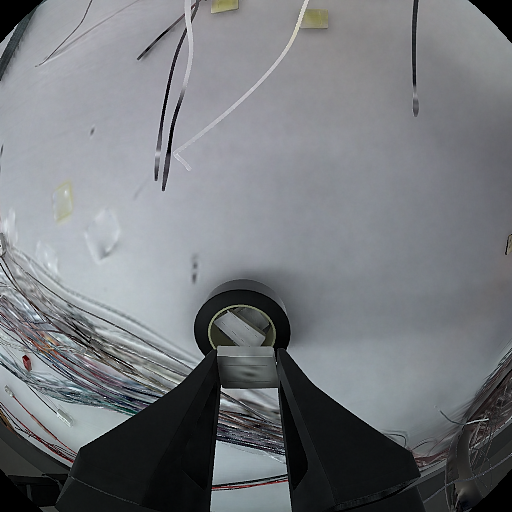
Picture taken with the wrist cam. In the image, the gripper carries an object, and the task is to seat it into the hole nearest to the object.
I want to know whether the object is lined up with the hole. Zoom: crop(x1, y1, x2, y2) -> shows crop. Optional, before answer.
crop(170, 270, 310, 410)
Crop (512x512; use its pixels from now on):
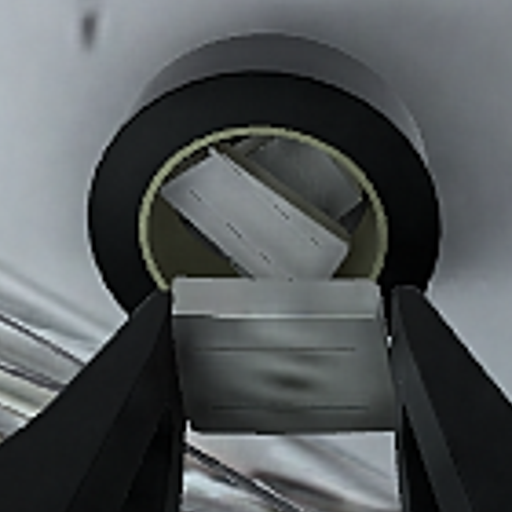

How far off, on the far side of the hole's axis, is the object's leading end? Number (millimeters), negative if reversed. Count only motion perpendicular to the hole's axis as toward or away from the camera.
-0.6

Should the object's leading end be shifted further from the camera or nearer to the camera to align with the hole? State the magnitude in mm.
Further, 0.6 mm
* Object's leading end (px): (288, 337)
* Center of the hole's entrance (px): (262, 240)
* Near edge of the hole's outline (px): (270, 134)
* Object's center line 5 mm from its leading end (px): (287, 361)
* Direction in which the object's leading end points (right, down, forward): [-0.01, -0.21, 0.98]
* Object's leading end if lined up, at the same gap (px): (250, 338)
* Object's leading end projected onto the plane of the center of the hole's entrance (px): (293, 240)
